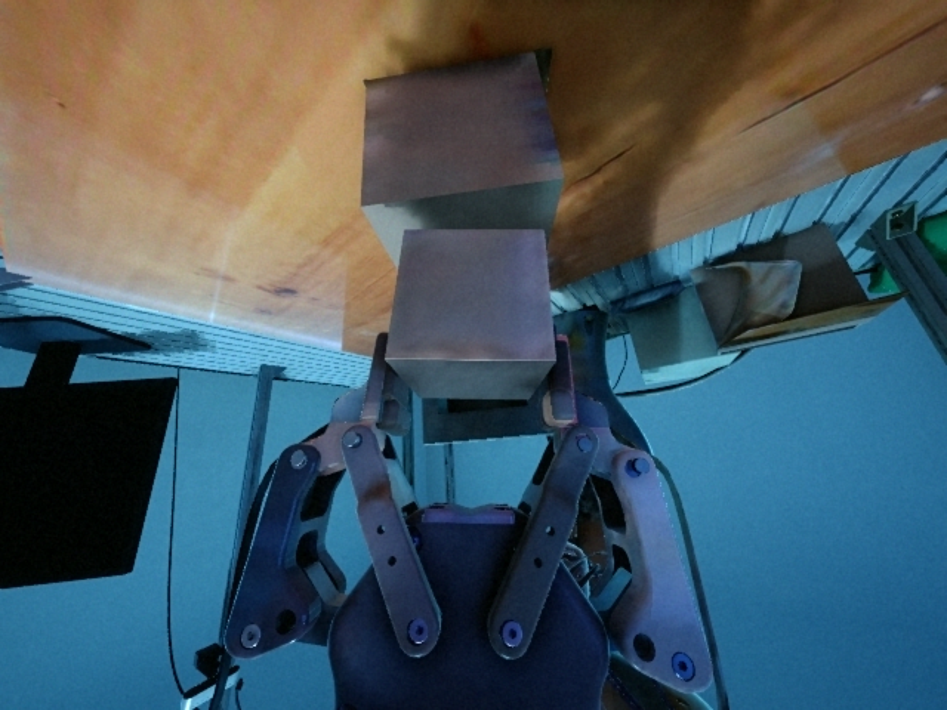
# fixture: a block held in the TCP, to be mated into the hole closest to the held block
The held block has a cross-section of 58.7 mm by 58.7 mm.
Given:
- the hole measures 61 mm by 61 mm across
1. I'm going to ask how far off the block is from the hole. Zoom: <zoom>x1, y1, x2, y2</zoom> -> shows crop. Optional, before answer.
<zoom>380, 260, 590, 470</zoom>
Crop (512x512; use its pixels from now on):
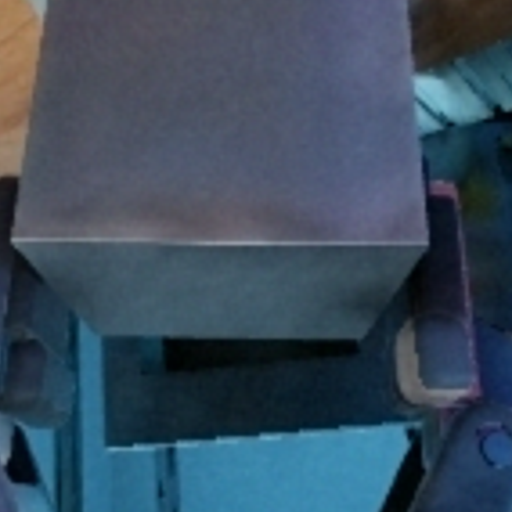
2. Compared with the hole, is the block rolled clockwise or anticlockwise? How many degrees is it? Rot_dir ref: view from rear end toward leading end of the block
clockwise, 6°
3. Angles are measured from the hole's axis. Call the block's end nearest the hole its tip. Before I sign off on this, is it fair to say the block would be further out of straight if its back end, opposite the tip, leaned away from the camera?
Yes
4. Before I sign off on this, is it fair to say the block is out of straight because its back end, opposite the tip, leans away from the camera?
Yes
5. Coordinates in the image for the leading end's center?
(230, 215)
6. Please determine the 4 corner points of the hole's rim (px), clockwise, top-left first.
(131, 174), (330, 149), (359, 354), (140, 375)
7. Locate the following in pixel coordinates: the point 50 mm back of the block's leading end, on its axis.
(224, 98)
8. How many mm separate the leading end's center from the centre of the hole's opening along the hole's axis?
Can't tell exactly from this far: roughly 33 to 54 mm. A closer look would help.
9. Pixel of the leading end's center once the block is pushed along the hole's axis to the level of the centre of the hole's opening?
(245, 258)
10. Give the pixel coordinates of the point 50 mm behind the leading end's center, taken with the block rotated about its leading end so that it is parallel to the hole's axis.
(196, 120)
